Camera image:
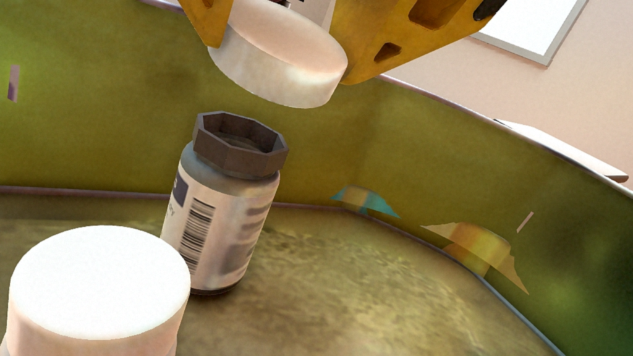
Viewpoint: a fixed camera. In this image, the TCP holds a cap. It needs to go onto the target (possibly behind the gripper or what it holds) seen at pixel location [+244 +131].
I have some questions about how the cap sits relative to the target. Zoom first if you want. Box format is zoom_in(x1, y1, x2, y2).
zoom_in(160, 0, 420, 260)
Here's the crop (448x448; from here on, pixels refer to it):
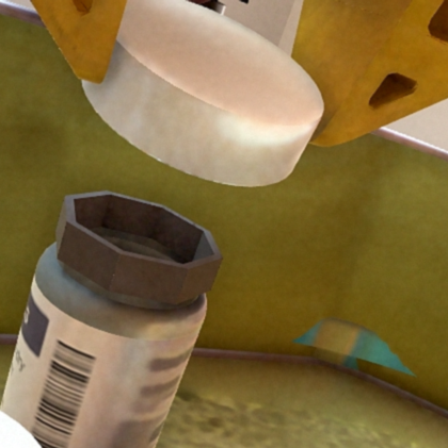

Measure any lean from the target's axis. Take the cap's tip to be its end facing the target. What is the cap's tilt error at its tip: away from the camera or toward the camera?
The tip is off by 14° away from the camera.

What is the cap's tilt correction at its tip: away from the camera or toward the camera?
The tip needs 14° toward the camera.

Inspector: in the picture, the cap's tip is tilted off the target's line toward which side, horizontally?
Left

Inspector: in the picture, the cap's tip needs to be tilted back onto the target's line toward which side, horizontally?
Right

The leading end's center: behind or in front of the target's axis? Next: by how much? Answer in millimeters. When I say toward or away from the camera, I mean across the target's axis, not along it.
5.4 mm in front

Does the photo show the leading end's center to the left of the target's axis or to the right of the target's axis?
Right

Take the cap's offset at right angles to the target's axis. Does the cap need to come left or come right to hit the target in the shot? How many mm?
Left, 1.8 mm

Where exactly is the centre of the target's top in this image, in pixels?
(144, 227)

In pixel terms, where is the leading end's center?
(193, 118)

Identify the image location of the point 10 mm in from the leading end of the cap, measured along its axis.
(218, 56)

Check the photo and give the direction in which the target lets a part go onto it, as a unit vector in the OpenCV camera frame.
[-0.36, 0.84, 0.40]

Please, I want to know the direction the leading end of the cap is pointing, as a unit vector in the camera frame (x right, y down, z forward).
[-0.43, 0.69, 0.58]

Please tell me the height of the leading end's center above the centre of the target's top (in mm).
20.8

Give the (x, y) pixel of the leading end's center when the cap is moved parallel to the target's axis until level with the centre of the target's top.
(151, 242)
